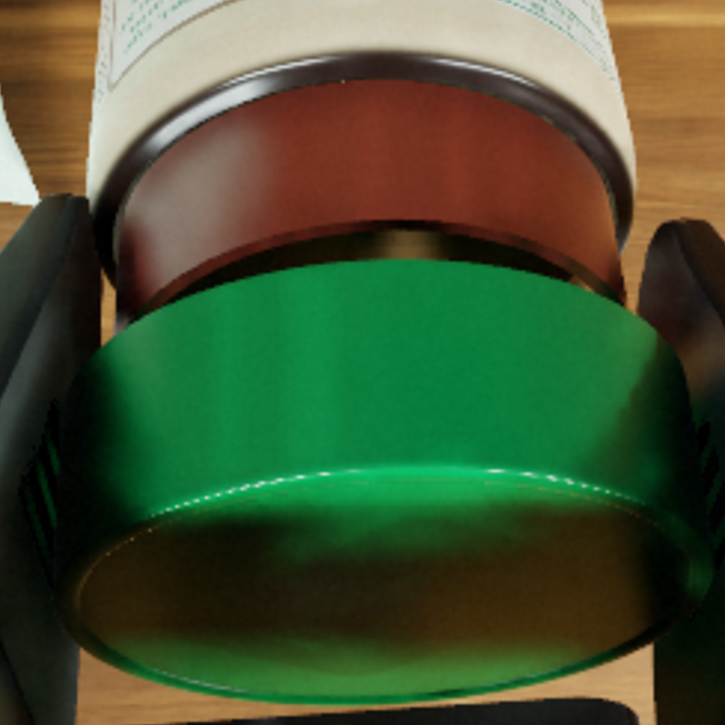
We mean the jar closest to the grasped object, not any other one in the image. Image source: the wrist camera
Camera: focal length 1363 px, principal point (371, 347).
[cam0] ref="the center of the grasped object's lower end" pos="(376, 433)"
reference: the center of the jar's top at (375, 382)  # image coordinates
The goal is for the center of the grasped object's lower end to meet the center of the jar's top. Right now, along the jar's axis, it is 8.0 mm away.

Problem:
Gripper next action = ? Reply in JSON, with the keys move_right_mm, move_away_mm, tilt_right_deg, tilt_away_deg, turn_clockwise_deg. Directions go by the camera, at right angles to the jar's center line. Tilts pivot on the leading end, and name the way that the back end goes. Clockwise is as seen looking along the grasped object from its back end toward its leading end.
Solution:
{"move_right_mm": 0.4, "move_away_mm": 2.4, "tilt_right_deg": 1, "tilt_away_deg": -2, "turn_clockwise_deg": 0}
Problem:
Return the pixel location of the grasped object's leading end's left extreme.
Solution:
(69, 451)
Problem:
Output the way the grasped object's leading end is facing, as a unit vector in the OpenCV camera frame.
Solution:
[-0.05, -0.86, 0.51]
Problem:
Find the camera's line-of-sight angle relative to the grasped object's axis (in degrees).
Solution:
63
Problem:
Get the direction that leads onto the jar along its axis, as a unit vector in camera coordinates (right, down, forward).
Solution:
[-0.06, -0.84, 0.54]
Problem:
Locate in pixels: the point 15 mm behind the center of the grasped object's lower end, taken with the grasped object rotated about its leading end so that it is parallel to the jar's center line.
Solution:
(385, 560)
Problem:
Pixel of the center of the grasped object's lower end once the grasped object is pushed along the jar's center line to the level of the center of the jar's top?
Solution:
(371, 371)
